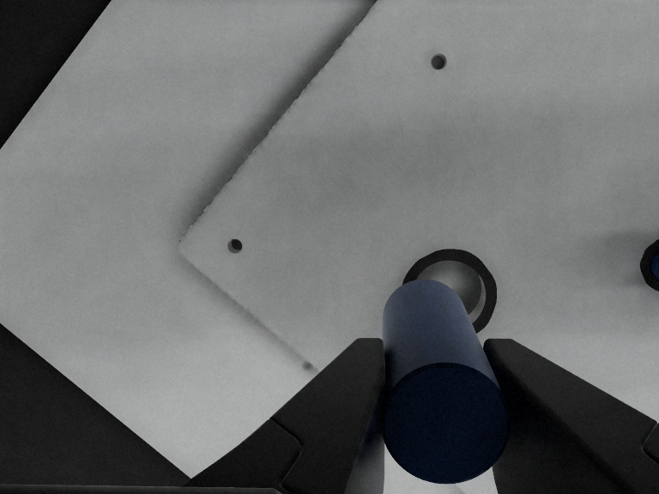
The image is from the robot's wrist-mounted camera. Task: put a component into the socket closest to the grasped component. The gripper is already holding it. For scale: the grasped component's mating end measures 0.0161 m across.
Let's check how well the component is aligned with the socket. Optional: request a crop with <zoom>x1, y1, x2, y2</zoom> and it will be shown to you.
<zoom>260, 164, 590, 494</zoom>
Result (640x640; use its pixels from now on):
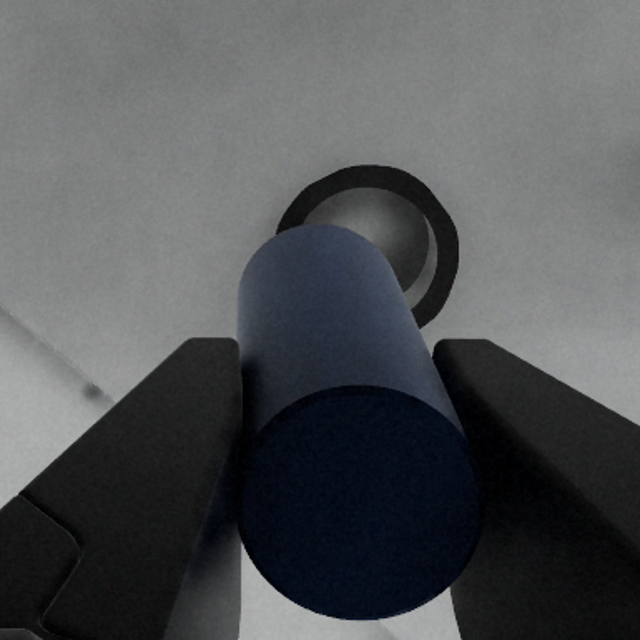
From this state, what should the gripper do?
Move the component 0.74 cm right and 0.22 cm down in the image. Then guide it straight in.
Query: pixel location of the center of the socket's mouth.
(365,258)
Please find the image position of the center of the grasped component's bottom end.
(317,301)
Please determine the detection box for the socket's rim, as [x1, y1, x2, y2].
[292, 187, 438, 328]
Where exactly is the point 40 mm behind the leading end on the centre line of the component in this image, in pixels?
(347,447)
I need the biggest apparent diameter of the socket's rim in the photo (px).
146 px
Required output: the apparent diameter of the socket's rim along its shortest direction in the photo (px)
140 px
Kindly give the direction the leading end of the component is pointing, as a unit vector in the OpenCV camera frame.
[0.08, -0.16, 0.98]
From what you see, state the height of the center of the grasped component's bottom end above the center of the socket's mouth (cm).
2.72 cm
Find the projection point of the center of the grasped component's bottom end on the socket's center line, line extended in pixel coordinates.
(392,324)
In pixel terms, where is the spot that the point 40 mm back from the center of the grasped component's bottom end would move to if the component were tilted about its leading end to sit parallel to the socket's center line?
(355,455)
